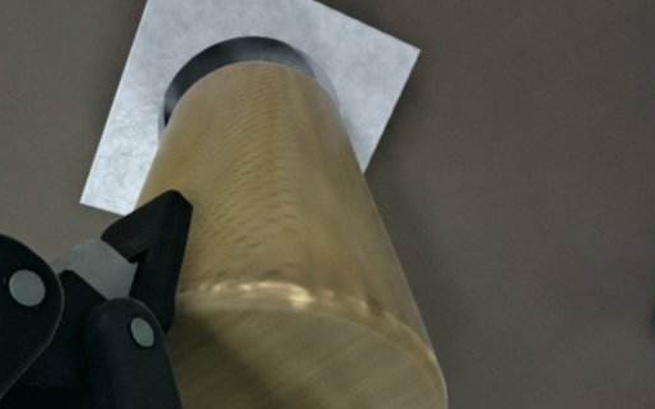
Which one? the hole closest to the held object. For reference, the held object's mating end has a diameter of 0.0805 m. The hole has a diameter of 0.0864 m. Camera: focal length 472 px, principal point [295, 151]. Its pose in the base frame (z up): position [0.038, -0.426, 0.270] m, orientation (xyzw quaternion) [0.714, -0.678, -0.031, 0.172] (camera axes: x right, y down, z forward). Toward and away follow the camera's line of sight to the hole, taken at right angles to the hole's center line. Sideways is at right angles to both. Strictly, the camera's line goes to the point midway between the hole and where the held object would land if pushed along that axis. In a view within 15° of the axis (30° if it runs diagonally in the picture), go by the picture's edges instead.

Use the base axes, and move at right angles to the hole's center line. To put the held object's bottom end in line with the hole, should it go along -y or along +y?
+y
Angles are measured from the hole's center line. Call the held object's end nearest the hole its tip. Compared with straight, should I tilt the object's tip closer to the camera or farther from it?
Farther from the camera.
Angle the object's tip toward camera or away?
away
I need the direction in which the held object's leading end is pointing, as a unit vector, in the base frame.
[0.20, -0.10, -0.97]
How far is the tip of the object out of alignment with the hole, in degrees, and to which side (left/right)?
10 degrees, right
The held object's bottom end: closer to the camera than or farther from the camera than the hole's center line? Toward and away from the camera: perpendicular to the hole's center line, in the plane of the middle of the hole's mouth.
farther
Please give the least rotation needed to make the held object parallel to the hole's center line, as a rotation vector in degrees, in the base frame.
[6, 12, 0]
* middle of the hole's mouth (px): [252, 131]
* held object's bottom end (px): [257, 146]
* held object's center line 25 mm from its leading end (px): [257, 175]
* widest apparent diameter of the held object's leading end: 178 px
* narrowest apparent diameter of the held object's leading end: 158 px
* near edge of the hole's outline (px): [216, 42]
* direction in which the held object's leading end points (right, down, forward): [-0.07, -0.47, 0.88]
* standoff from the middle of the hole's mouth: 10 mm
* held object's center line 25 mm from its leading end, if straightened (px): [264, 163]
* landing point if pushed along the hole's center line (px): [254, 140]
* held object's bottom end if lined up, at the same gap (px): [255, 136]
